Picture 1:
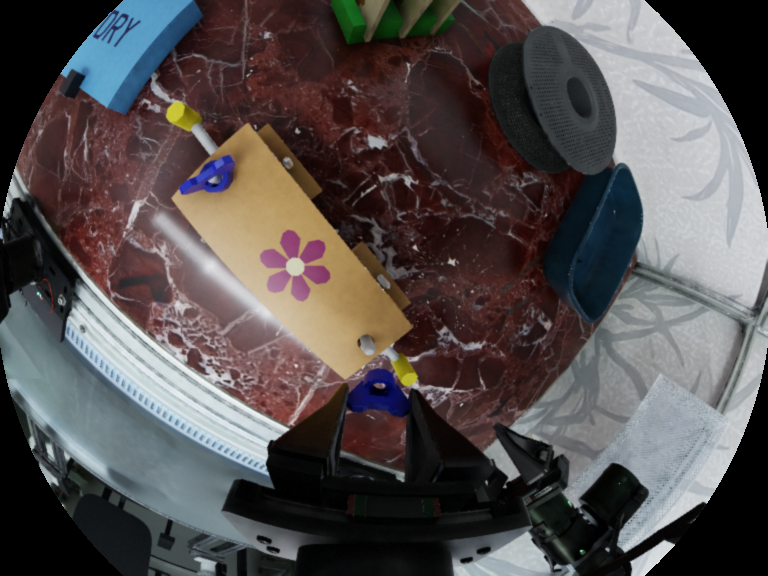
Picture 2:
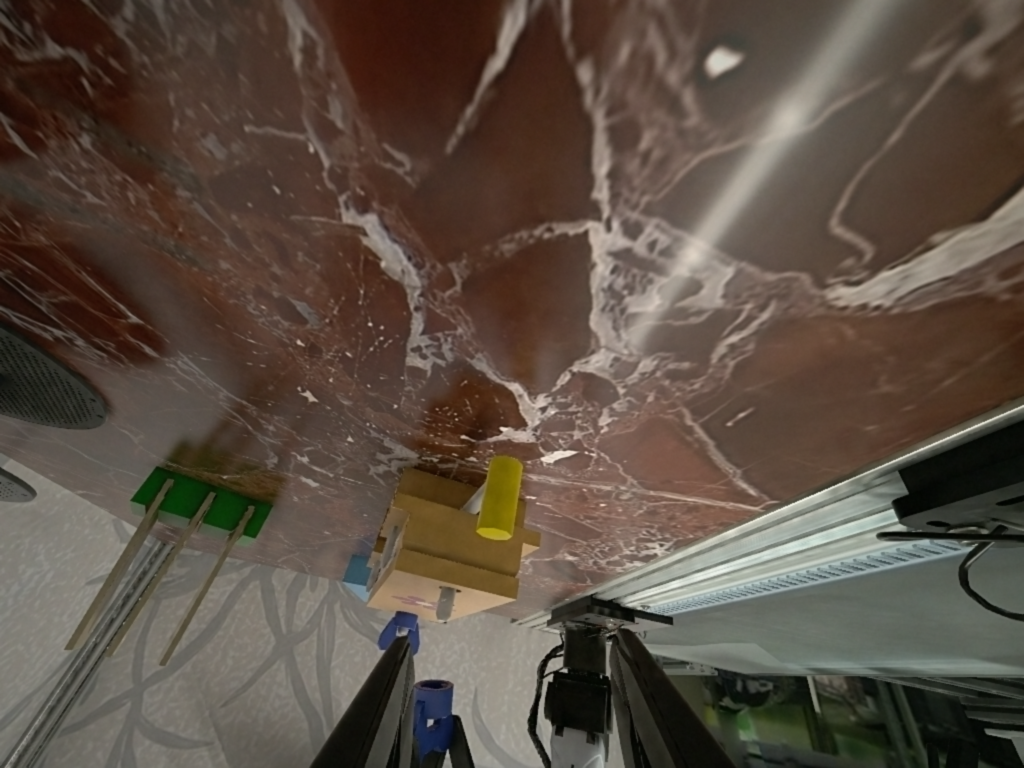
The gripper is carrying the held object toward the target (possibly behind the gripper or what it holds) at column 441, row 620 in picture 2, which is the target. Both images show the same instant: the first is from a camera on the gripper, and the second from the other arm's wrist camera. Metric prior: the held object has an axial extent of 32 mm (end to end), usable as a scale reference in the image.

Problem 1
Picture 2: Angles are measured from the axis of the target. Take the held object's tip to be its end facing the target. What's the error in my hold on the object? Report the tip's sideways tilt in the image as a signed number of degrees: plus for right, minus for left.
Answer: -8°
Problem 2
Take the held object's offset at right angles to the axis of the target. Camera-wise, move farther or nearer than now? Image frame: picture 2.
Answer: Farther
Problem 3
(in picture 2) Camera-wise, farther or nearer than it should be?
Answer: Nearer
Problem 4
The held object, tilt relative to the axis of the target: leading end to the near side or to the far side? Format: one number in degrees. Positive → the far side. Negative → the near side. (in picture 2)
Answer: -13
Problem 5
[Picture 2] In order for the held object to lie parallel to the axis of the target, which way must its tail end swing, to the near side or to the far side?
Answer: near side
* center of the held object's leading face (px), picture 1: (379, 380)
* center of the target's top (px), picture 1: (370, 352)
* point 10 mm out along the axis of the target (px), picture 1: (373, 359)
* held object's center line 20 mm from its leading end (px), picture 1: (378, 399)
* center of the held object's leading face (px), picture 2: (434, 684)
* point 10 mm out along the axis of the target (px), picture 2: (437, 640)
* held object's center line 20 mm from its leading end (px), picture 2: (429, 730)
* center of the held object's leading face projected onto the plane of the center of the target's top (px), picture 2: (447, 621)
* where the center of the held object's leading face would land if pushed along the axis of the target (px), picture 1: (369, 356)
